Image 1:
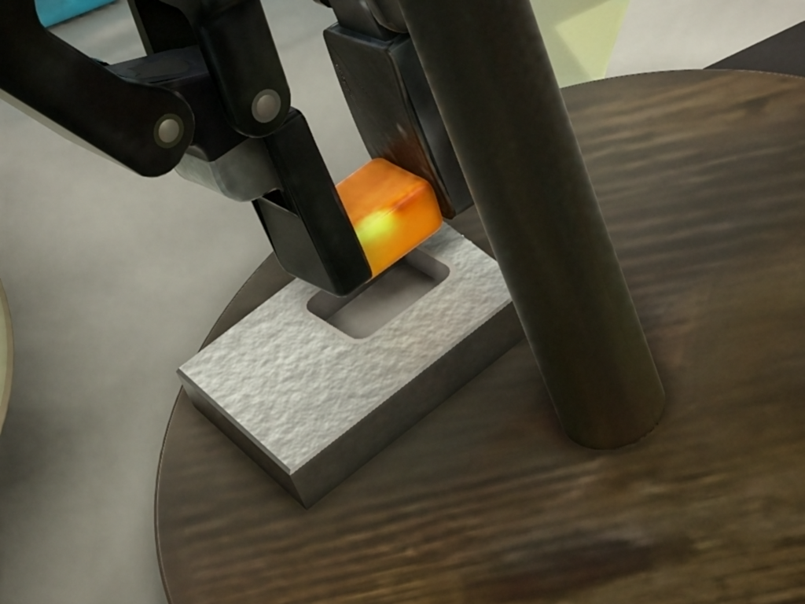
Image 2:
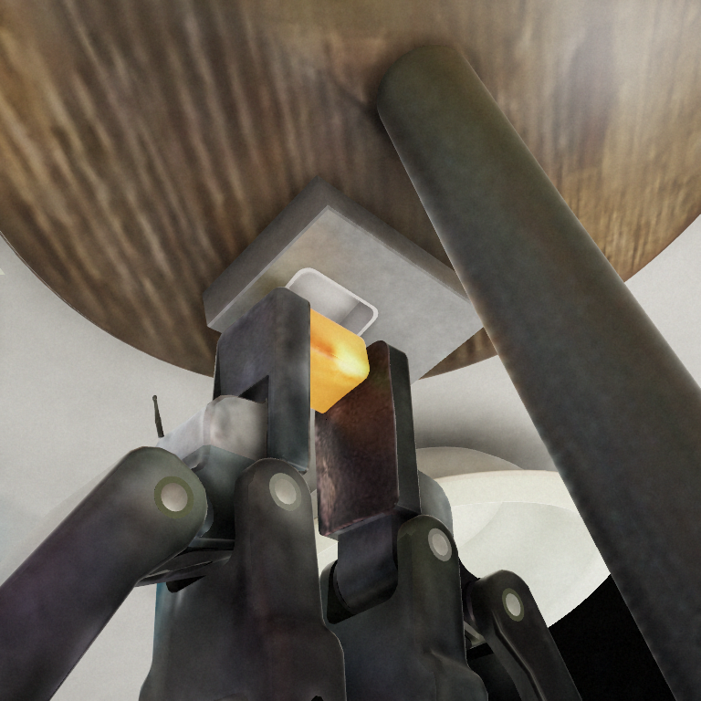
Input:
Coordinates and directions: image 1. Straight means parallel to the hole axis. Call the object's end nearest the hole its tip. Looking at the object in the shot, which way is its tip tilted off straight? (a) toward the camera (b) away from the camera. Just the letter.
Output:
a
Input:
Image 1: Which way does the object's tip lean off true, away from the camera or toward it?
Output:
Toward
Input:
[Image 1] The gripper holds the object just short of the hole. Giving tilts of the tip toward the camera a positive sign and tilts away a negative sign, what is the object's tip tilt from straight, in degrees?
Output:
+3.3°
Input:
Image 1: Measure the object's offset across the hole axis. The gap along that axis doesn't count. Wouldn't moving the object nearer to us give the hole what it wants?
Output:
Yes
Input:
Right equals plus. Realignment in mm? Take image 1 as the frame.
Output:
-3.3 mm
